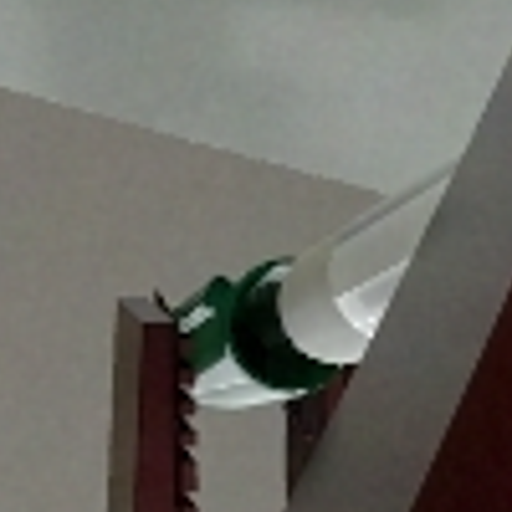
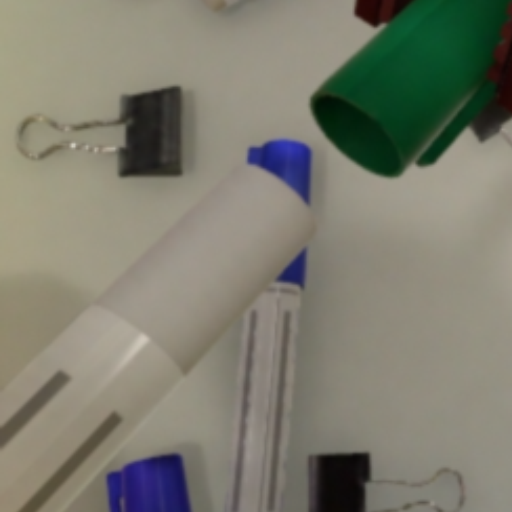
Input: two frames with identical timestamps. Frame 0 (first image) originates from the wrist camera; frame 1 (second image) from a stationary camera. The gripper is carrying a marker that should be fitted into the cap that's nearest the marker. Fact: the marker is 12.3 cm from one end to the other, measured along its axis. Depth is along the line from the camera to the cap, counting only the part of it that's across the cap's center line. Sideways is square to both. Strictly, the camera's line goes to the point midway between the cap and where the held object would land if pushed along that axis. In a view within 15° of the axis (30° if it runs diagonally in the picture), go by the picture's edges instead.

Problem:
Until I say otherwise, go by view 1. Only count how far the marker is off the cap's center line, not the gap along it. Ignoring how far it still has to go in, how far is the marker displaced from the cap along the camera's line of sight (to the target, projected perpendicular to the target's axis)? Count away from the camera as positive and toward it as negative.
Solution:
+2.0 mm
